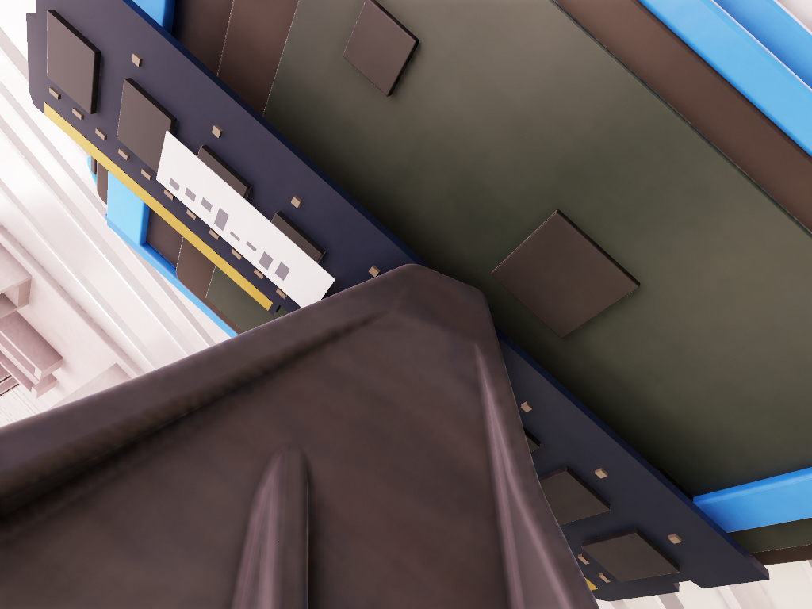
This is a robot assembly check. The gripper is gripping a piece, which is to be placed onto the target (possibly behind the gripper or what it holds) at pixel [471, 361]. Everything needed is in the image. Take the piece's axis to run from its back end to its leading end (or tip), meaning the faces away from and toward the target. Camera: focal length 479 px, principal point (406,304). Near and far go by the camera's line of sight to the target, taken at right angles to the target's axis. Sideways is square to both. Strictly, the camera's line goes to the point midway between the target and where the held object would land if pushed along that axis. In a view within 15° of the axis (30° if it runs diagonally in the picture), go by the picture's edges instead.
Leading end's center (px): (367,306)
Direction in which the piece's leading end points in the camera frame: [0.43, -0.53, 0.73]
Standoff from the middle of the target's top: 6.8 mm
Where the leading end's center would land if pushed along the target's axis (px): (389,284)
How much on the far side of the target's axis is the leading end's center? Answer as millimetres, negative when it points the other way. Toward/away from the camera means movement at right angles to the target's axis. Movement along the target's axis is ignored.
-2.1
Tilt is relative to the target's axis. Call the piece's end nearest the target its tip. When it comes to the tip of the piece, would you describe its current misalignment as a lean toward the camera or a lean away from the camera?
Away
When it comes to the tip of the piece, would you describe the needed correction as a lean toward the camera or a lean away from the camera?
Toward
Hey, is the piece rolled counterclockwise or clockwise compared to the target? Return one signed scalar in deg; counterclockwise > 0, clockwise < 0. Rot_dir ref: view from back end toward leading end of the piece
-1.1
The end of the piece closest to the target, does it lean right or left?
It leans left.
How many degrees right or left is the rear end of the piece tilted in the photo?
2.1° right.
